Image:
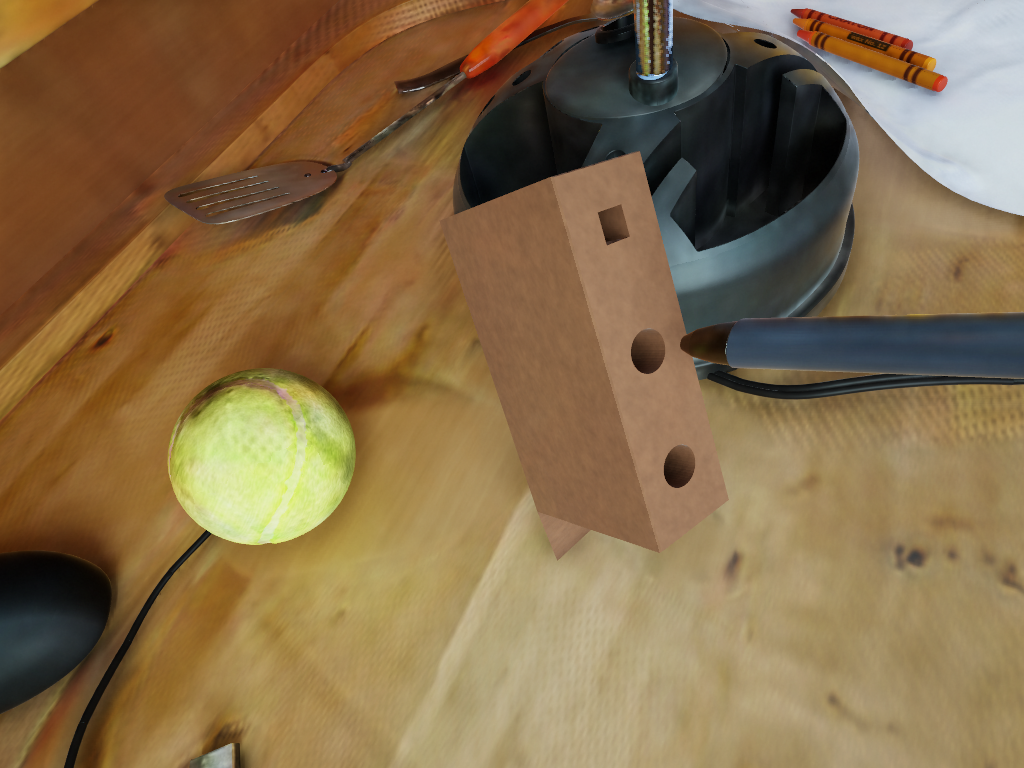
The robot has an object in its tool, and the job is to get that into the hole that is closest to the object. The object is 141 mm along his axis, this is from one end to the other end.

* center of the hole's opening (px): [648, 351]
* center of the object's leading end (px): [683, 343]
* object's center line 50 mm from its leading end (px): [974, 345]
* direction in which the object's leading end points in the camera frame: [-0.68, -0.05, 0.74]
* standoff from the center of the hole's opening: 12 mm
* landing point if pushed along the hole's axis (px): [641, 344]
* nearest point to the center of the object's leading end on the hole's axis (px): [689, 350]
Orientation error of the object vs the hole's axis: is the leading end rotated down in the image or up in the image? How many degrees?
up, 2°
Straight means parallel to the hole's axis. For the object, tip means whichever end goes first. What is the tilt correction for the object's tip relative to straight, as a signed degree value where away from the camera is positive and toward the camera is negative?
+9°
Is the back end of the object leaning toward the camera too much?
No
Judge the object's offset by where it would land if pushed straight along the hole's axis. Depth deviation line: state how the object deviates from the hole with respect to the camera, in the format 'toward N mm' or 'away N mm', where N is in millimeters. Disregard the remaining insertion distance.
toward 2 mm
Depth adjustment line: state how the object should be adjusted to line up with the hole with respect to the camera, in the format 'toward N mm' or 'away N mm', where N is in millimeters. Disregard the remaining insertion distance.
away 2 mm
